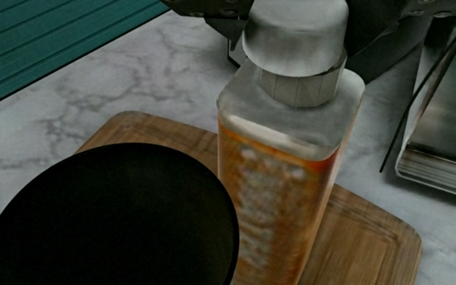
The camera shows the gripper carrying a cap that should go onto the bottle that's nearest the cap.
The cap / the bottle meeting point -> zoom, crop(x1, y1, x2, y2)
crop(160, 0, 390, 230)
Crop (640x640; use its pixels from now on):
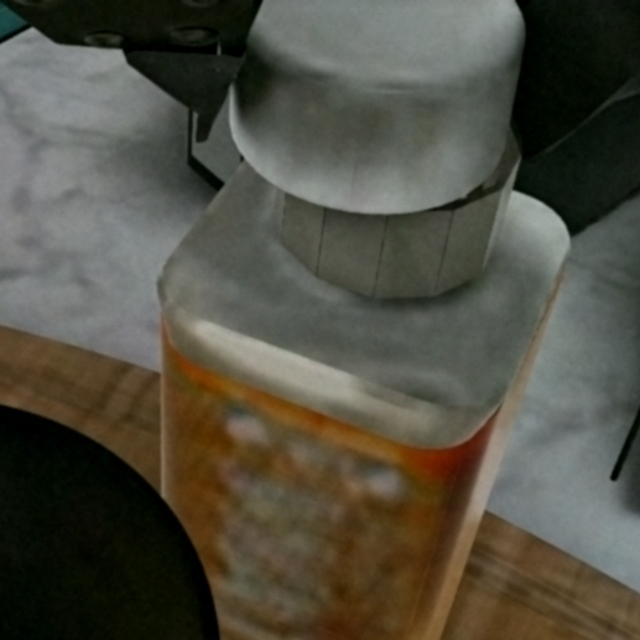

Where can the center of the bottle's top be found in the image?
(400, 137)

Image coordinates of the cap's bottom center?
(365, 130)

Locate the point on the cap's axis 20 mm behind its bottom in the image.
(382, 13)

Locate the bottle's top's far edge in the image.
(410, 72)

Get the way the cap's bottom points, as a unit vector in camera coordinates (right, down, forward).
[-0.02, 0.67, 0.74]

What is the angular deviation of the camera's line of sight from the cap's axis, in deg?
55 deg

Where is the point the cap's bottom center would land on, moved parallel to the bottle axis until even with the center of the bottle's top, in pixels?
(364, 140)

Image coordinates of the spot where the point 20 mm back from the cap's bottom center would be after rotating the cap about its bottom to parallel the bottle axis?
(383, 13)

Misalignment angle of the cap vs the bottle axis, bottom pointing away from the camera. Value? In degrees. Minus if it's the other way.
0

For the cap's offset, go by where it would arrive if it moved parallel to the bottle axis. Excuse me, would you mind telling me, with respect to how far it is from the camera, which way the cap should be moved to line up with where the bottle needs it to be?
Farther from the camera

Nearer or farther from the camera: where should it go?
farther

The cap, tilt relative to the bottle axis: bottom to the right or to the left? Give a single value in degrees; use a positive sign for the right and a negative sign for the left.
0
